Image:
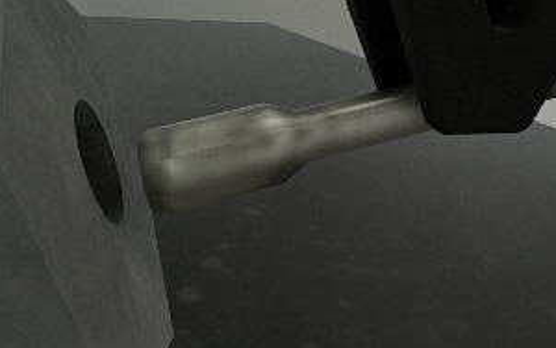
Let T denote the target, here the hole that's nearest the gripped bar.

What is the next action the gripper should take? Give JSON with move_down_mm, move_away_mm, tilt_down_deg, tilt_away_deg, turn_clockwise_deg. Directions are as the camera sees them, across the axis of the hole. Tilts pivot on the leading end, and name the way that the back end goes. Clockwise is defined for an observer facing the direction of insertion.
{"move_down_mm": -3.6, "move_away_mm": 1.4, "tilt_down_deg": -6, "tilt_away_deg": -2, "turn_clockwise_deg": 0}
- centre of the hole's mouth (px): [100, 161]
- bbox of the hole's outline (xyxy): [73, 98, 123, 225]
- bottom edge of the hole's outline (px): [119, 224]
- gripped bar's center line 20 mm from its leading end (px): [293, 138]
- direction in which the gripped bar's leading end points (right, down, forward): [-0.96, 0.20, -0.20]
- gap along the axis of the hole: 5.0 mm
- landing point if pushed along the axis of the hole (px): [106, 188]
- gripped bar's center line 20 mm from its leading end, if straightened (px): [290, 123]
